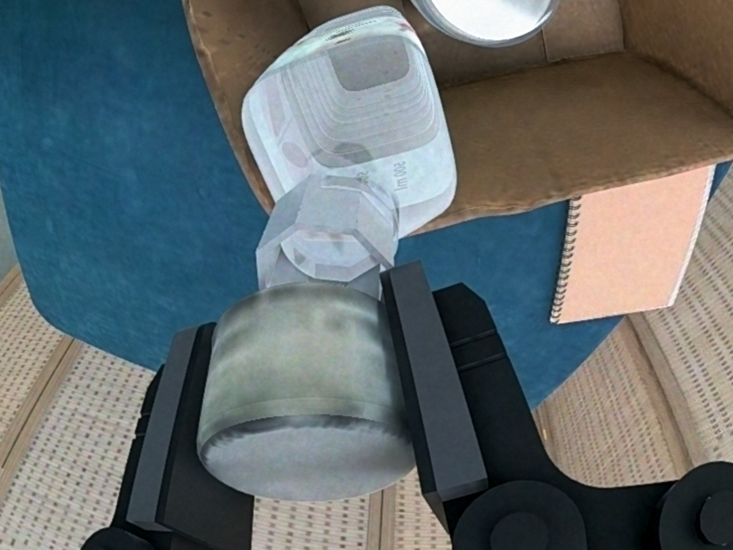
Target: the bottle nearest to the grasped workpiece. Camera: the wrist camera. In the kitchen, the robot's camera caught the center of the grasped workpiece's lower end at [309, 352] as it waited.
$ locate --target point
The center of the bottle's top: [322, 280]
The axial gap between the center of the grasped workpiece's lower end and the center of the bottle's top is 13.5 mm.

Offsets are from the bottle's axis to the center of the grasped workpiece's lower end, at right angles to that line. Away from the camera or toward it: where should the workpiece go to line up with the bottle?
Toward it
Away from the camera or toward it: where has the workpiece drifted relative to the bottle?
Away from it
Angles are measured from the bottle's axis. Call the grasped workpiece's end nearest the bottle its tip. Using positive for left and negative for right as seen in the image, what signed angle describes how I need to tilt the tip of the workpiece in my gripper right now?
-8°
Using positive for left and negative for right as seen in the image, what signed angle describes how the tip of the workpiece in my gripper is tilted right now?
8°
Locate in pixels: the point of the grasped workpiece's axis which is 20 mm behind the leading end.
[310, 463]
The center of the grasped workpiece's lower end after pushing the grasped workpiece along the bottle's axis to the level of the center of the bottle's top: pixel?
[319, 297]
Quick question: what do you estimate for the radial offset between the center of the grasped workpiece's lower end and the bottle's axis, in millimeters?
4 mm
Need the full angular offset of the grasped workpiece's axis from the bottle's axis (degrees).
8°
